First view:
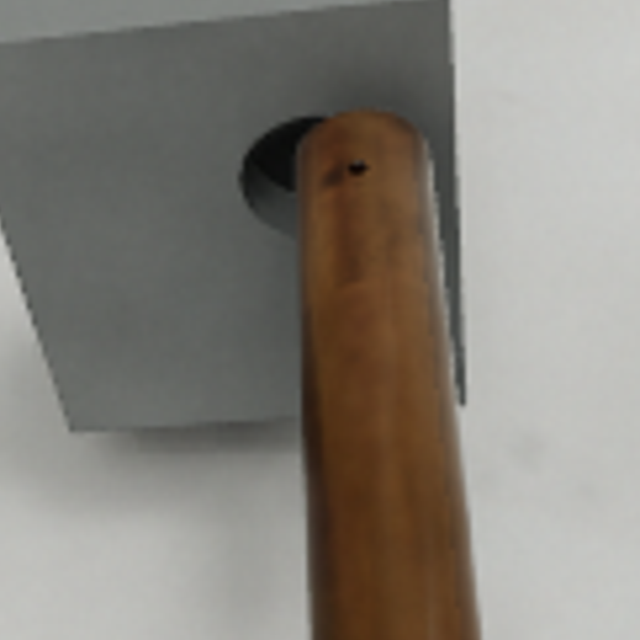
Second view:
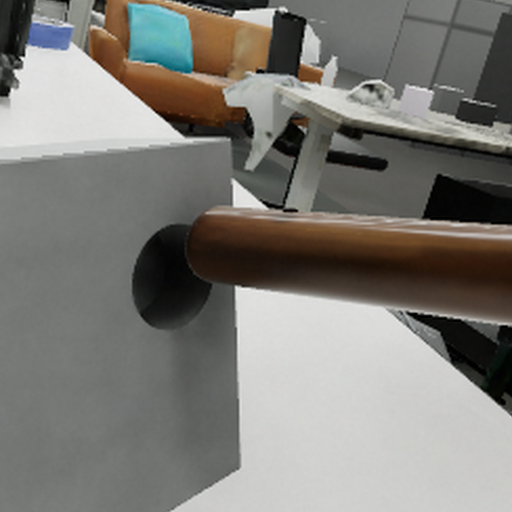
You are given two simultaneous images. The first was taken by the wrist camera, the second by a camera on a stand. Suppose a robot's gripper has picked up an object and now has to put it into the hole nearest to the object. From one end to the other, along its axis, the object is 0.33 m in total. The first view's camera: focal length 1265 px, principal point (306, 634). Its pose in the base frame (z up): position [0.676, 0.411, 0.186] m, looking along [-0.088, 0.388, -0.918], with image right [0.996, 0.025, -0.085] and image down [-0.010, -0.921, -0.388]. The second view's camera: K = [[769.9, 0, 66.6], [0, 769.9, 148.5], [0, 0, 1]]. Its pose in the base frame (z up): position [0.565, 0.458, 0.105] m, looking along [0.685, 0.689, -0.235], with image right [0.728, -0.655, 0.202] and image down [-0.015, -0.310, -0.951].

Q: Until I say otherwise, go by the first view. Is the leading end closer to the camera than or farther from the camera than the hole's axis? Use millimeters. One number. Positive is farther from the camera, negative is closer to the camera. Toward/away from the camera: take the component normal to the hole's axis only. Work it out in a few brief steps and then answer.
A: The first view: leading end at (361, 149), hole at (322, 181)
The second view: leading end at (206, 242), hole at (175, 276)
Let g be the gap along the axis, d the offset away from the first view's camera, and s the offset to the right in the first view
s ≈ 4.6 mm
In the first view it looks -4.0 mm out along the axis: 0.5 g + 0.86 d - 0.02 s = -4.0
In the second view it looks 4.2 mm out along the axis: 0.79 g + 0.08 d + 0.61 s = 4.2
Solving: g = 2.4 mm, d = -5.9 mm
Final answer: -5.9

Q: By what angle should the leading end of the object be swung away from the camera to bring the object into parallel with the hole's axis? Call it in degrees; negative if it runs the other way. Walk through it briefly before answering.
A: If it were straight, the object would be seen about 29° from end-on
It's seen about 29° from end-on
Its tail end leans 29 - 29 = 0°
Final answer: 0

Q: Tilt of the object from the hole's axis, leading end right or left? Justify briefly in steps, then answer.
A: Leading end at (361, 149)
50 mm back along its center line: (379, 413)
If it were straight, that would be at (350, 415)
The difference has a component of 28.8 px right
At about 10.18 px/mm, that's 28.8 / 10.18 = 2.8 mm
Its tail end leans asin(2.8 / 50) = 3° that way, so its leading end points left
Final answer: Left

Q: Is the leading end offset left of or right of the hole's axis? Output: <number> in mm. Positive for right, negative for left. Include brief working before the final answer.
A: Leading end at (361, 149), hole at (322, 181)
Gap along the axis ≈ 2.3 mm
Pushed straight in, it lands at (361, 140)
Its miss has a component of 36.4 px right
Scale that way ≈ 7.88 px/mm
Offset = 36.4 / 7.88 = 4.6 mm
Final answer: 4.6
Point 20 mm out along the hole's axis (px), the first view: (315, 272)
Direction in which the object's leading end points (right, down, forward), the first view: [-0.01, -0.76, 0.65]
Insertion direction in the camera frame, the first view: [0.05, -0.76, 0.64]
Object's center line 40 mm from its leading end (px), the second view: (464, 271)
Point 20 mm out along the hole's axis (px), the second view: (283, 294)
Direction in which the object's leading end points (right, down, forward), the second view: [-0.73, -0.01, 0.69]
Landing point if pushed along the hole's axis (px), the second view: (194, 241)

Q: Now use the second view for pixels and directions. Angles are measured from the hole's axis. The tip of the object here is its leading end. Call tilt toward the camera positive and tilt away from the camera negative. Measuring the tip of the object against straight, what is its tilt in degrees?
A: +3°

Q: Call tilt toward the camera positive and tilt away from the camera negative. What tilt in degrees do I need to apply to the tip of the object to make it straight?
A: -3°

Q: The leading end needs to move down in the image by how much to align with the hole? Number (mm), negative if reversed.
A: 6.3

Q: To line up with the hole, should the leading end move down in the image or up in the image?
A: Down
